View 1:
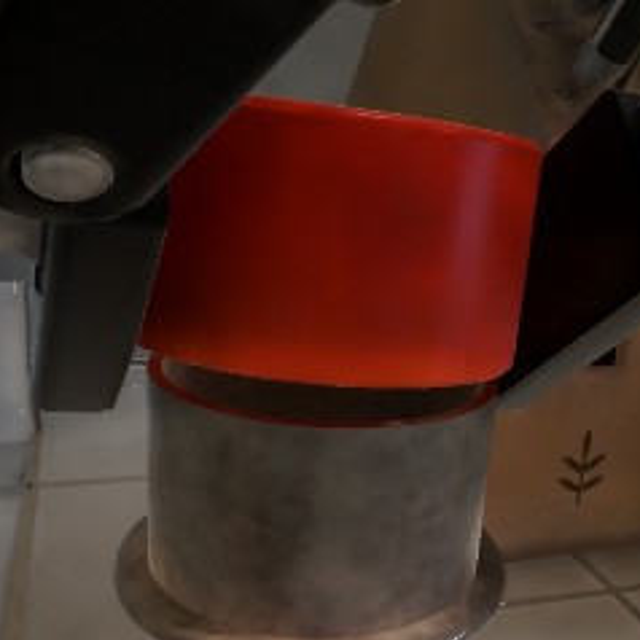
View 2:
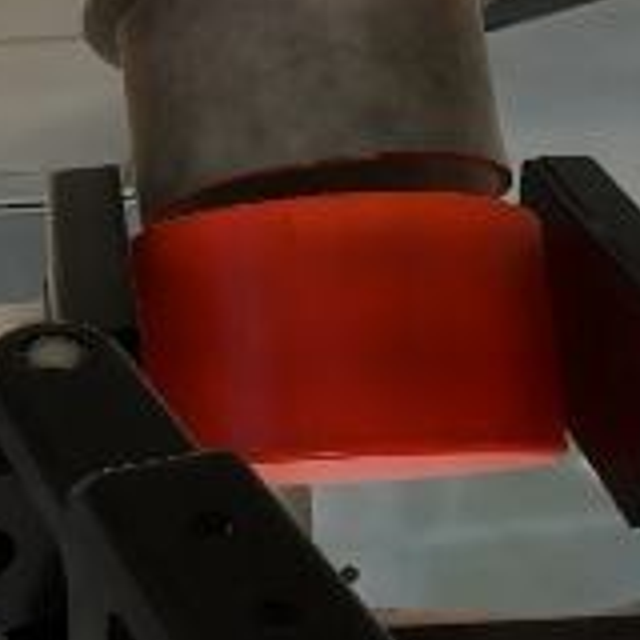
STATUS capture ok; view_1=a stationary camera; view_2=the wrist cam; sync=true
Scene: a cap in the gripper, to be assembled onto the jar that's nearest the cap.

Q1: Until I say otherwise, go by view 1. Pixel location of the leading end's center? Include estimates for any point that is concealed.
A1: [322, 339]
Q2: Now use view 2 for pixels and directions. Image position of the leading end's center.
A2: [324, 240]
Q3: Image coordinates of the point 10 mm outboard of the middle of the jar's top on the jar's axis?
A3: [340, 306]
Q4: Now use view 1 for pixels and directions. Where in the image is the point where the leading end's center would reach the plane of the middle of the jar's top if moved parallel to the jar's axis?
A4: [321, 360]
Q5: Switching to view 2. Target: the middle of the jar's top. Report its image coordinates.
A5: [325, 211]
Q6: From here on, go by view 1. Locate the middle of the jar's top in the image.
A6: [327, 367]
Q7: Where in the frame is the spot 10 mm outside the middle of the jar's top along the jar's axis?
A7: [332, 276]
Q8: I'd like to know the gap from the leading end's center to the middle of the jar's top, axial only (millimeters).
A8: 2.4 mm
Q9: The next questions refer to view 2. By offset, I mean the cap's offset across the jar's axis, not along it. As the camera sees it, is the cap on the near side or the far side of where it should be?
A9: the far side
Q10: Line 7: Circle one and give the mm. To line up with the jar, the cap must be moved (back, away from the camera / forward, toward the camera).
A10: Forward, toward the camera, 2.3 mm
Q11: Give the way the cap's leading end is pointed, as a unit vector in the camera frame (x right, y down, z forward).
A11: [-0.04, -0.97, 0.26]
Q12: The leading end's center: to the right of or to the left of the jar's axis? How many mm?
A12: Left, 0.6 mm
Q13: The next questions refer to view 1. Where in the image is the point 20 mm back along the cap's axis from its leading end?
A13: [339, 154]
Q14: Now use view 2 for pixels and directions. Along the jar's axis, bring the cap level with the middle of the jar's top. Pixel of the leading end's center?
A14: [320, 217]
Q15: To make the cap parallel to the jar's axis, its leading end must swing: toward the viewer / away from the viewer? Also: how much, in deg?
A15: Away, 2°
